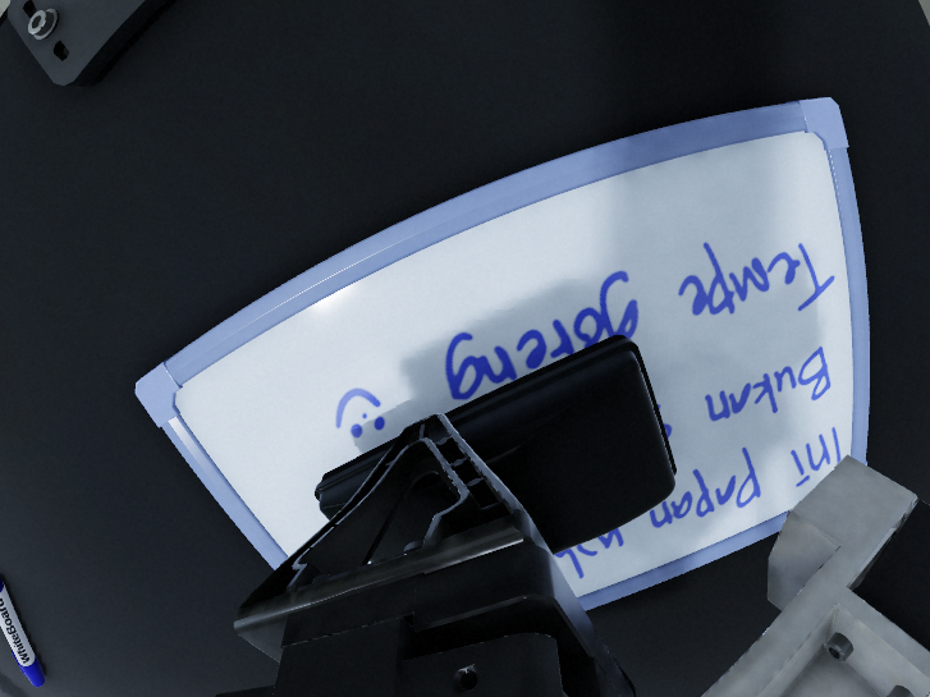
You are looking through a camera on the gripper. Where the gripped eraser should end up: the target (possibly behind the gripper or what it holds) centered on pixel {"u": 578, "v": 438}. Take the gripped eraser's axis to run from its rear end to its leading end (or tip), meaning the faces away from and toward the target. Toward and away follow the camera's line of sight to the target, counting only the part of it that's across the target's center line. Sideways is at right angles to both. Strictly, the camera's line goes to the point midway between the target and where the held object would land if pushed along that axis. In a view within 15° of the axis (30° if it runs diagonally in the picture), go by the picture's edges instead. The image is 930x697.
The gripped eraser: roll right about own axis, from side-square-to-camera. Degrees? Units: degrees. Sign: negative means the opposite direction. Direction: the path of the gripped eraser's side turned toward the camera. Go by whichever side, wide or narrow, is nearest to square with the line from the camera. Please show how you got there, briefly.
Across its leading end, its midline runs from (363, 527) to (650, 401)
Square to the camera, that would run from (339, 491) to (655, 446)
So it's rolled about 19° left
Answer: -19
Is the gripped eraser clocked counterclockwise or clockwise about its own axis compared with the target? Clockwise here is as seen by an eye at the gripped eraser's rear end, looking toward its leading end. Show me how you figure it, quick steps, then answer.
Across its leading end, its midline runs from (363, 527) to (650, 401)
Matched to the target, that would run from (356, 519) to (653, 412)
So it's rolled about 5° counterclockwise
Answer: Counterclockwise
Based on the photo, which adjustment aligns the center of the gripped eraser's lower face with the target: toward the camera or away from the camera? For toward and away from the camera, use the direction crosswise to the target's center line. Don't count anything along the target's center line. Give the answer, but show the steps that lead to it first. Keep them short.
Leading end at (497, 468), target at (578, 438)
Gap along the axis ≈ 26.0 mm
Pushed straight on, it lands at (491, 432)
Its miss has a component of 33.9 px toward the camera
Scale that way ≈ 2.29 px/mm
Offset = 33.9 / 2.29 = 14.8 mm
Answer: Away
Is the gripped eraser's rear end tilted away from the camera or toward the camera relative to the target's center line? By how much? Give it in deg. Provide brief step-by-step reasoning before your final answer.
If it were straight, the gripped eraser would be seen about 32° from end-on
It's seen about 38° from end-on
Its rear end leans 38 - 32 = 6° away from the camera, so its leading end points toward the camera
Answer: Away, 6°
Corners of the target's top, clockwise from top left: (164, 392), (824, 126), (851, 483), (379, 660)
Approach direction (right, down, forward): [-0.04, -0.54, 0.84]
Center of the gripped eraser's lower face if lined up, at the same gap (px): (595, 474)
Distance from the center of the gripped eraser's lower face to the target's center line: 34.1 mm
